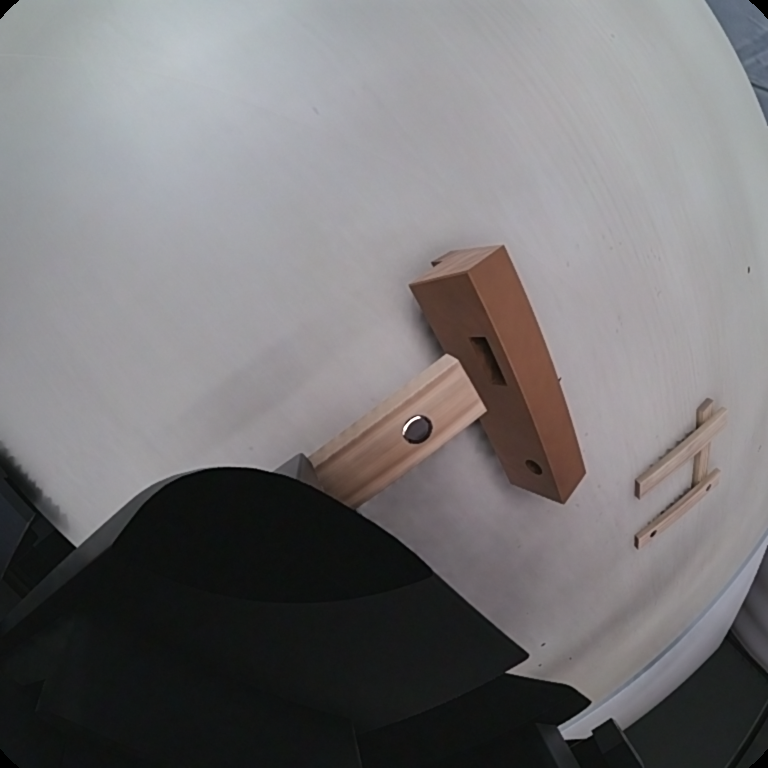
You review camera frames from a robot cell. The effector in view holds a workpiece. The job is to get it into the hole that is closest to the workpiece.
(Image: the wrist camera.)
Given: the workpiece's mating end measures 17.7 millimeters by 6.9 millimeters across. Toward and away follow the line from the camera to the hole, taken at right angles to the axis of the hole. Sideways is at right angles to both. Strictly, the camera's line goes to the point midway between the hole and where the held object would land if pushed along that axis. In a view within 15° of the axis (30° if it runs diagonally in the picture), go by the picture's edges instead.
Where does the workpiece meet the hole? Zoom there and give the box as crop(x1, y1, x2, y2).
crop(290, 200, 610, 520)
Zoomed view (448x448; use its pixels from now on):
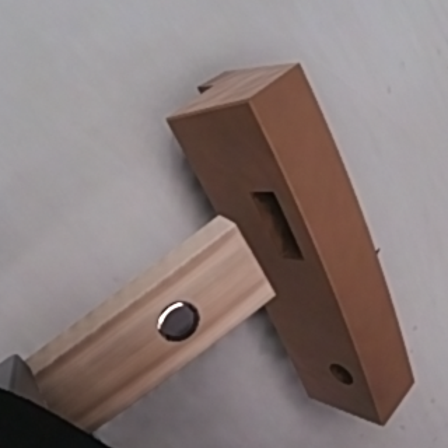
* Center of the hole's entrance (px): (277, 226)
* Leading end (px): (248, 255)
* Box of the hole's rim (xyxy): [248, 191, 305, 261]
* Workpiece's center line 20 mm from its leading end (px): (163, 320)
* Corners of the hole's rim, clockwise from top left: (248, 191), (273, 191), (305, 261), (280, 257)
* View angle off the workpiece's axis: 77.1°
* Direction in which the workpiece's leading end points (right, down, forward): [0.80, -0.60, 0.04]
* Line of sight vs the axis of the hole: 56.5°
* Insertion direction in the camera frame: [0.73, -0.60, 0.33]
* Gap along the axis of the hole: 19.3 mm
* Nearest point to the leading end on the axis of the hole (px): (222, 278)
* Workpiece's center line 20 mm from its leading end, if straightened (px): (173, 325)
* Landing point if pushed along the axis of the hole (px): (306, 198)
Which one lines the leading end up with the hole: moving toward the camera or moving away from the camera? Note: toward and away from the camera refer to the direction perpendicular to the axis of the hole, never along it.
Away
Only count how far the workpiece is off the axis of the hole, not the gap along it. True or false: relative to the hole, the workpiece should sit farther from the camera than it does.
True
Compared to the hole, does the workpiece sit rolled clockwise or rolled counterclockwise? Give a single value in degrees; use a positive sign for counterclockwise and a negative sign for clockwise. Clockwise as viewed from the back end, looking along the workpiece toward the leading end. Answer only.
-1.7
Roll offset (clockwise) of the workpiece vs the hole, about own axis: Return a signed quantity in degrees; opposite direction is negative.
1.7
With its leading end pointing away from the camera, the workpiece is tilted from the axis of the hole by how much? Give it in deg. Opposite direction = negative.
-16.0
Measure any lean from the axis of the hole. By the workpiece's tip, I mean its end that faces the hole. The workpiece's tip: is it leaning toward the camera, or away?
toward
